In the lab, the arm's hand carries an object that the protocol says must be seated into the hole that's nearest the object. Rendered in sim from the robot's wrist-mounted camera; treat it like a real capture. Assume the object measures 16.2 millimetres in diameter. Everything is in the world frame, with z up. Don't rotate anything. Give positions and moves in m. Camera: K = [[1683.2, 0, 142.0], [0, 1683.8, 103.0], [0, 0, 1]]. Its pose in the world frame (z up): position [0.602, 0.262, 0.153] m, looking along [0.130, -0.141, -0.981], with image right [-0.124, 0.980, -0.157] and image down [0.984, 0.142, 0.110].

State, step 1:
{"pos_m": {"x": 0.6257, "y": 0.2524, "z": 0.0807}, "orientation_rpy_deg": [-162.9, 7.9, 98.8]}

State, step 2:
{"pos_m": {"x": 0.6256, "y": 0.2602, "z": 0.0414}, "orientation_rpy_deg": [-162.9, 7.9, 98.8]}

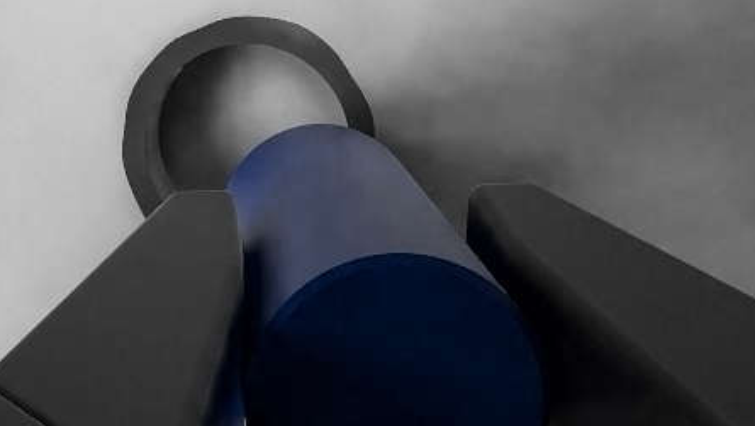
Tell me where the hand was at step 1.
{"x": 0.6257, "y": 0.2524, "z": 0.0807}
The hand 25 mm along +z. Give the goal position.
{"x": 0.6256, "y": 0.2602, "z": 0.0664}
